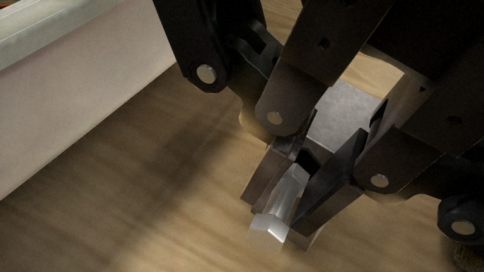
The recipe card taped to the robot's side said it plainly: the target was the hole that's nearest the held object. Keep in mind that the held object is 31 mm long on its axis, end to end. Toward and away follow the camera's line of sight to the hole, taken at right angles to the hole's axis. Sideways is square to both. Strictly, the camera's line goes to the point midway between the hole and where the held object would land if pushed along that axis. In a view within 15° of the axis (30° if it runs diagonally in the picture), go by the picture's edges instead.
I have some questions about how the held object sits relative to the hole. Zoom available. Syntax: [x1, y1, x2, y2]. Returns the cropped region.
[200, 112, 360, 272]
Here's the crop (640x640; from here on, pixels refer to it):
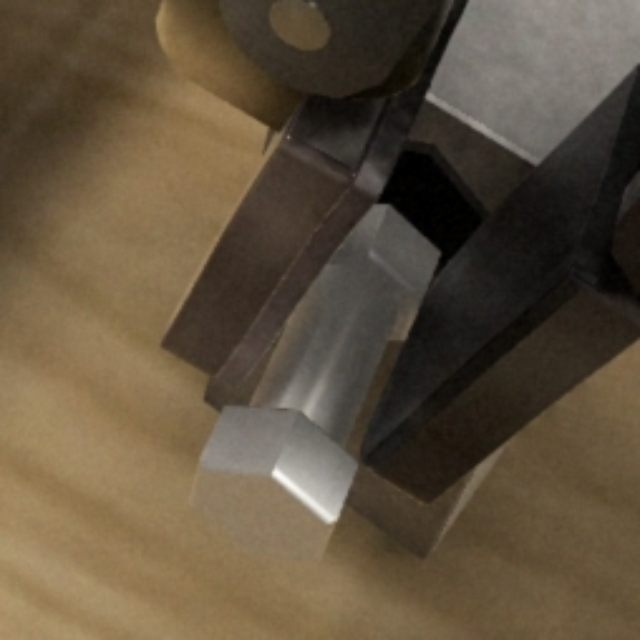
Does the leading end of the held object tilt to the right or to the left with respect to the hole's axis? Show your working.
Leading end at (374, 246)
30 mm back along its center line: (262, 504)
If it were straight, that would be at (182, 469)
The difference has a component of 83.2 px to the right
At about 12.49 px/mm, that's 83.2 / 12.49 = 6.7 mm
Its back end leans asin(6.7 / 30) = 13° that way, so its leading end points to the left
Answer: left
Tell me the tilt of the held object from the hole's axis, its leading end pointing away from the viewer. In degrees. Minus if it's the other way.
6
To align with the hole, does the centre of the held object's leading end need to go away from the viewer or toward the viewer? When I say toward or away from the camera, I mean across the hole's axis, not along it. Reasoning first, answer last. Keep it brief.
Leading end at (374, 246), hole at (409, 208)
Gap along the axis ≈ 4.2 mm
Pushed straight in, it lands at (397, 219)
Its miss has a component of 16.5 px away from the viewer
Scale that way ≈ 6.45 px/mm
Offset = 16.5 / 6.45 = 2.6 mm
Answer: toward
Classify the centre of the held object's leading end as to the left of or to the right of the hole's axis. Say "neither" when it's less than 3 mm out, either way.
neither
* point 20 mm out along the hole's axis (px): (290, 347)
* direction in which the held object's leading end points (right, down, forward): [0.39, -0.63, 0.67]
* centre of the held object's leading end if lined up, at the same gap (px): (386, 235)
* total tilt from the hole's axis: 14°
